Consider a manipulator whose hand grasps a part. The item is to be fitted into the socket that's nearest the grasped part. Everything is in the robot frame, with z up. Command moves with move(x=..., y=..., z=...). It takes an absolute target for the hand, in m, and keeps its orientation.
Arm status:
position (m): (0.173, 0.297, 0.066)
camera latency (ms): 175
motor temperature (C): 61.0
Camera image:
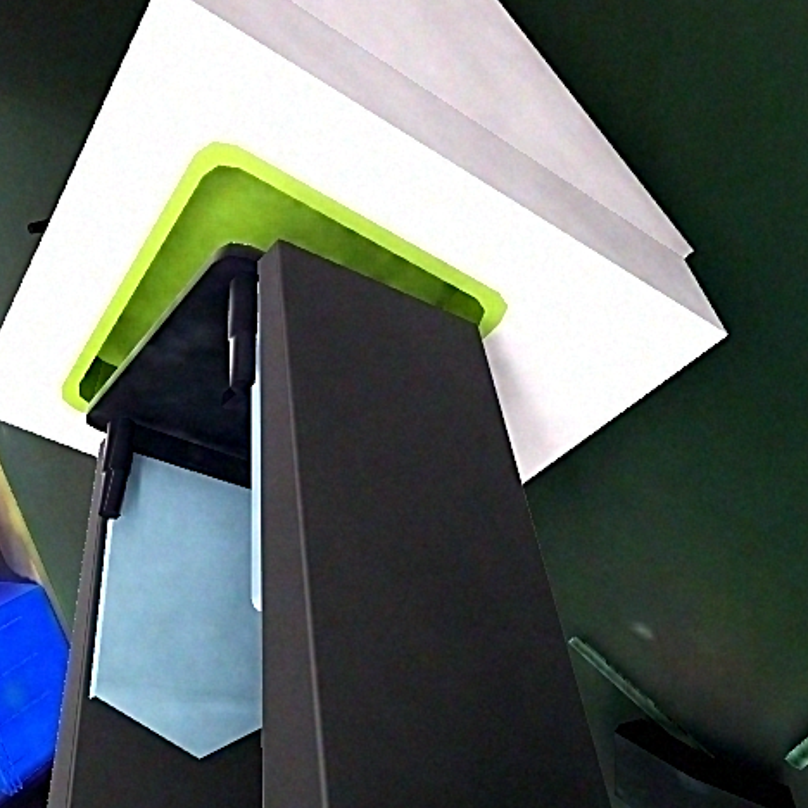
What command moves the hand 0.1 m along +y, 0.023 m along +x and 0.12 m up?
move(x=0.196, y=0.397, z=0.186)
